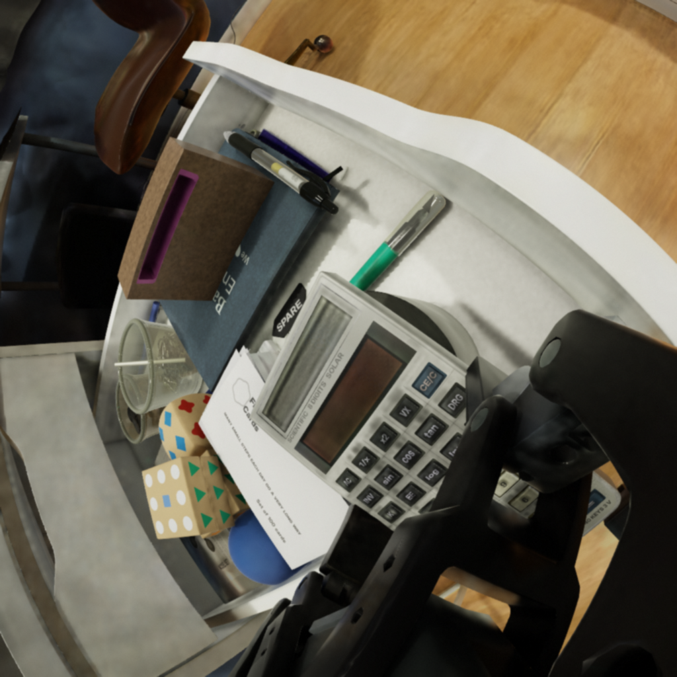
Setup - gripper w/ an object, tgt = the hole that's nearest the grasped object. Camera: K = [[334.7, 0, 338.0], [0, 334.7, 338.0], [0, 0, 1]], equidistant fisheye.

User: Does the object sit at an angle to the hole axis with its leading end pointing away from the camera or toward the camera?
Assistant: toward
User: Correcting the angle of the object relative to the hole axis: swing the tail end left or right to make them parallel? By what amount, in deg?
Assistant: left, 11°
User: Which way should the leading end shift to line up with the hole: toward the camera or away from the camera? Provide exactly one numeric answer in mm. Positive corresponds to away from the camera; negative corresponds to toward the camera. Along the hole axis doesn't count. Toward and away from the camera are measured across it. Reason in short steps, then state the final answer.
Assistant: Leading end at (286, 350), hole at (164, 230)
Gap along the axis ≈ 116.3 mm
Pushed straight in, it lands at (177, 212)
Its miss has a component of 7.0 px toward the camera
Scale that way ≈ 1.33 px/mm
Offset = 7.0 / 1.33 = 5.3 mm
=> 5.3
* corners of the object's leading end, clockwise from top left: (319, 271), (334, 270), (263, 408), (248, 417)
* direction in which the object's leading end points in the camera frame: [-0.78, -0.58, 0.25]
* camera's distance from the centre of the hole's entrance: 21.1 cm
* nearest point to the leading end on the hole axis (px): (265, 375)
